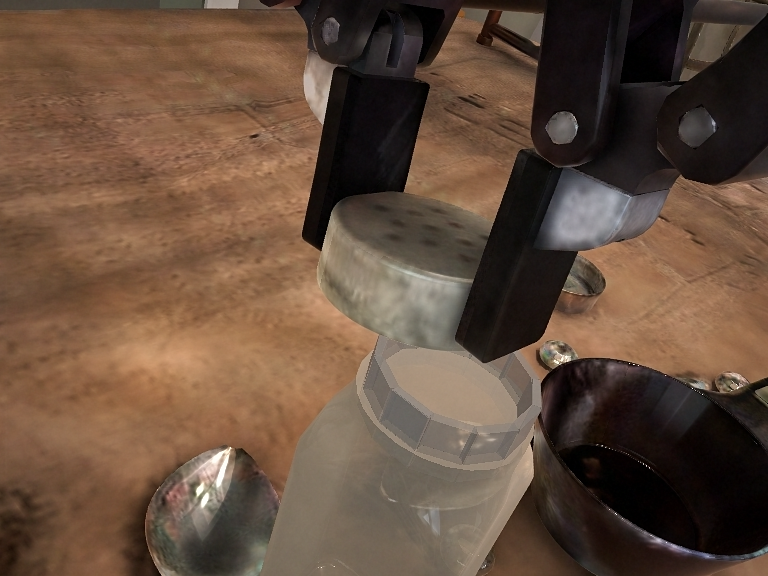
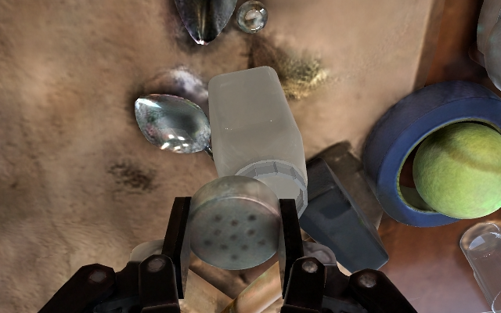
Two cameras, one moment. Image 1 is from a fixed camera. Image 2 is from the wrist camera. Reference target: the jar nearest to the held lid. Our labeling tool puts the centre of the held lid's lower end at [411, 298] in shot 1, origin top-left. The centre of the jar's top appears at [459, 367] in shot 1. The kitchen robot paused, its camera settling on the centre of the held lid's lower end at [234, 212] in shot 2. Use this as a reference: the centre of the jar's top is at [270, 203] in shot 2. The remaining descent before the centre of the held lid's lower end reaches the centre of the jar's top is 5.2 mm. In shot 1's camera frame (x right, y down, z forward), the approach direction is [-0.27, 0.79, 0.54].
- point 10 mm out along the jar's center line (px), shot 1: [476, 329]
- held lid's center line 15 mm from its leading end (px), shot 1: [432, 233]
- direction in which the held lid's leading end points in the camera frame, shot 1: [-0.26, 0.86, 0.44]
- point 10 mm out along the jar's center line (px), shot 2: [273, 218]
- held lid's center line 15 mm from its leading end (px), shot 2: [234, 234]
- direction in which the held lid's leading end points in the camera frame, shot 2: [-0.02, -0.50, 0.87]
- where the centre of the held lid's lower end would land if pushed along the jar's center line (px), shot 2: [233, 204]
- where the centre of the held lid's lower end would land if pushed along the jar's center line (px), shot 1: [404, 317]
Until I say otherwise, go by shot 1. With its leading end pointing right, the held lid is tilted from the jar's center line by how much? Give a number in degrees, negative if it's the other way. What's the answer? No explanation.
2.6
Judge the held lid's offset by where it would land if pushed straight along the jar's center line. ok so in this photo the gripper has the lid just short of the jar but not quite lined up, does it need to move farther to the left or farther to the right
farther to the right
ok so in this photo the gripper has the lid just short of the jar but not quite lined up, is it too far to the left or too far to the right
too far to the left
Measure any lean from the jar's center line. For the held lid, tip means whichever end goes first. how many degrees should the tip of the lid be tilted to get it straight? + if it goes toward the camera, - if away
-6.8°
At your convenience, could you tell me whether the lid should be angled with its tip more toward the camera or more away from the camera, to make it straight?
Away
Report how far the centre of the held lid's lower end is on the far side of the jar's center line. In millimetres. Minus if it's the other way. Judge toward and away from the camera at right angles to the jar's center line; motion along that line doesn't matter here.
8.9
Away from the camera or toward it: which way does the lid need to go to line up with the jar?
toward
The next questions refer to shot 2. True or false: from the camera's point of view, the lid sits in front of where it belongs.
True
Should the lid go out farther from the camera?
Yes
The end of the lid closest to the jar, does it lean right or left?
It leans right.
